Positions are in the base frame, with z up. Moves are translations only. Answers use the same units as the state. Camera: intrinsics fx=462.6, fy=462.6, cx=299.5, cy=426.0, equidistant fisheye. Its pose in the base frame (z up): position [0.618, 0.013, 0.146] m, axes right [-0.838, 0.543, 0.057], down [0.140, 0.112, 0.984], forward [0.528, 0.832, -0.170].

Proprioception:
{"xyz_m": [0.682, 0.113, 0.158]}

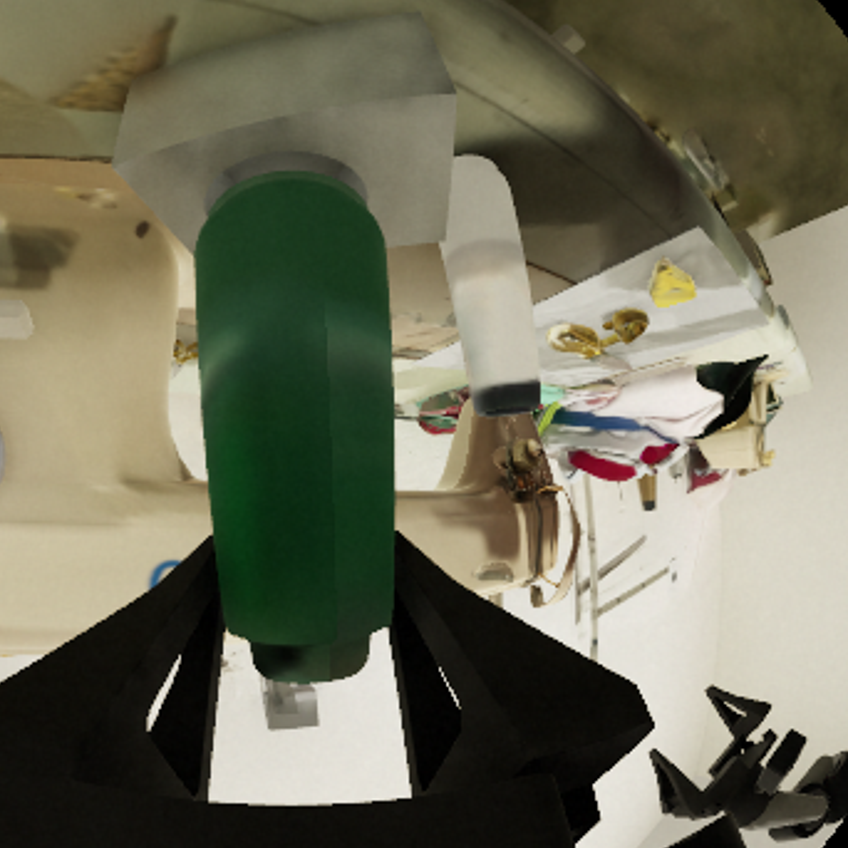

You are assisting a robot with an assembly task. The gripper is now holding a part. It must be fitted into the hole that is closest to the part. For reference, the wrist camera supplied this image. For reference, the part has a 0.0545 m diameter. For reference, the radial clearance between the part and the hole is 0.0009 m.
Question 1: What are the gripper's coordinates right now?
[0.682, 0.113, 0.158]
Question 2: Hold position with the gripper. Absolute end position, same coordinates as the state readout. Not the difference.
[0.682, 0.113, 0.158]
